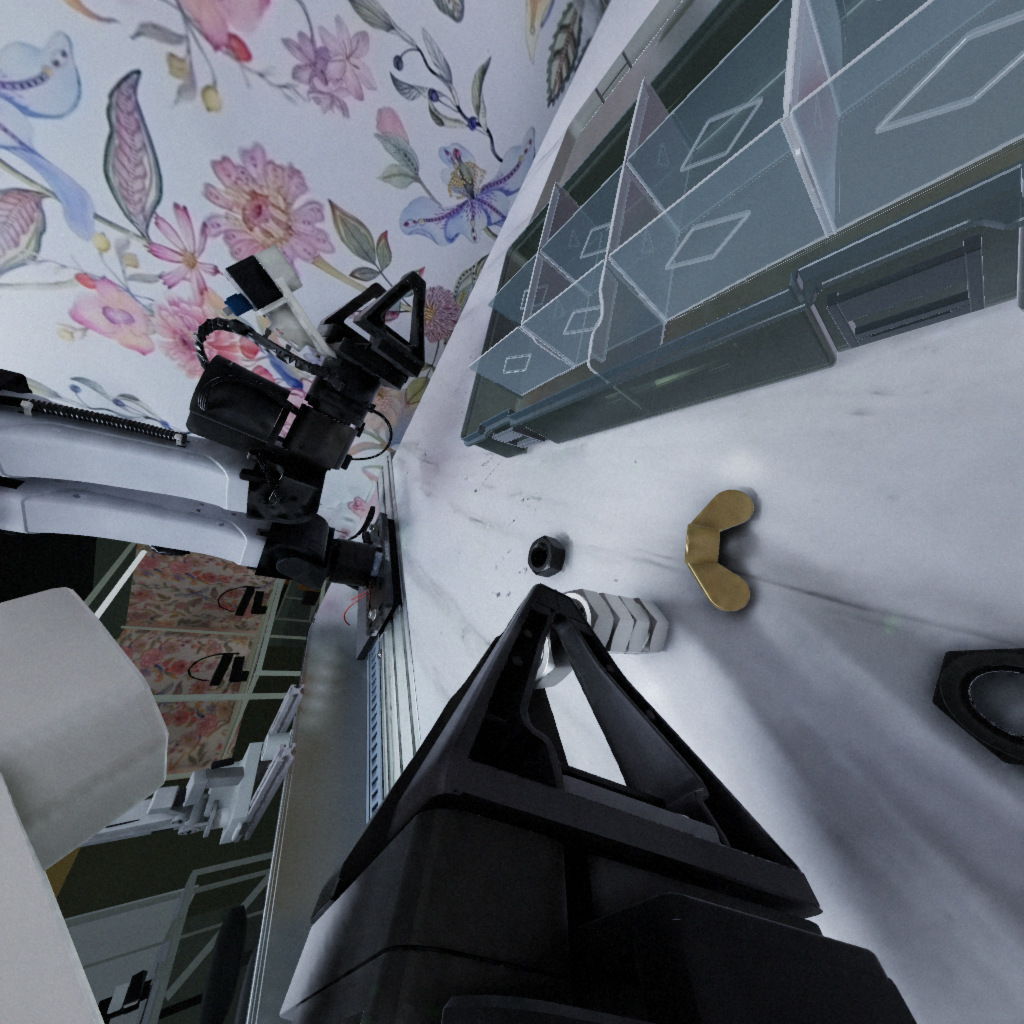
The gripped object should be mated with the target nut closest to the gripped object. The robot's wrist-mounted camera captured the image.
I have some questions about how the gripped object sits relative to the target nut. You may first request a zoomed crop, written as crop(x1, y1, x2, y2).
crop(490, 540, 690, 740)
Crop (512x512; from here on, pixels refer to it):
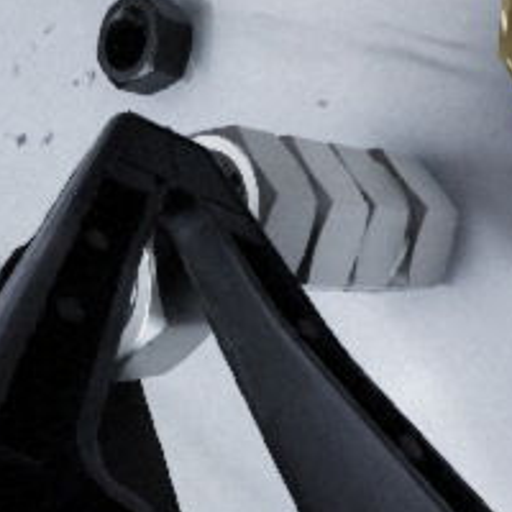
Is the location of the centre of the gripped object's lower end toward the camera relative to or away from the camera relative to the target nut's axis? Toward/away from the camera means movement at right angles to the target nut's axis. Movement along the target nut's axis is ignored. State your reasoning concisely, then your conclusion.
Leading end at [160, 267], target nut at [203, 203]
Gap along the axis ≈ 14.7 mm
Pushed straight on, it lands at [232, 273]
Its miss has a component of 31.9 px toward the camera
Scale that way ≈ 4.85 px/mm
Offset = 31.9 / 4.85 = 6.6 mm
Answer: Toward
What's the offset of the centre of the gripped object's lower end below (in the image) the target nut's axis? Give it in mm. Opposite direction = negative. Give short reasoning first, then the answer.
Leading end at [160, 267], target nut at [203, 203]
Gap along the axis ≈ 14.7 mm
Pushed straight on, it lands at [232, 273]
Its miss has a component of 66.4 px down in the image
Scale that way ≈ 6.84 px/mm
Offset = 66.4 / 6.84 = 9.7 mm
Answer: 9.7
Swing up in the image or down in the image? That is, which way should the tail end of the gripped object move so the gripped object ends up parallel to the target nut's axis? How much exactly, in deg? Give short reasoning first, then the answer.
Leading end at [160, 267]
10 mm back along its center line: [106, 271]
If it were straight, that would be at [106, 263]
The difference has a component of 7.5 px down in the image
At about 7.98 px/mm, that's 7.5 / 7.98 = 0.9 mm
Its tail end leans asin(0.9 / 10) = 5° that way, so its leading end points up in the image
Answer: Up, 5°
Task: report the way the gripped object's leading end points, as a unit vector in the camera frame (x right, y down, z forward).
[0.80, 0.18, 0.57]
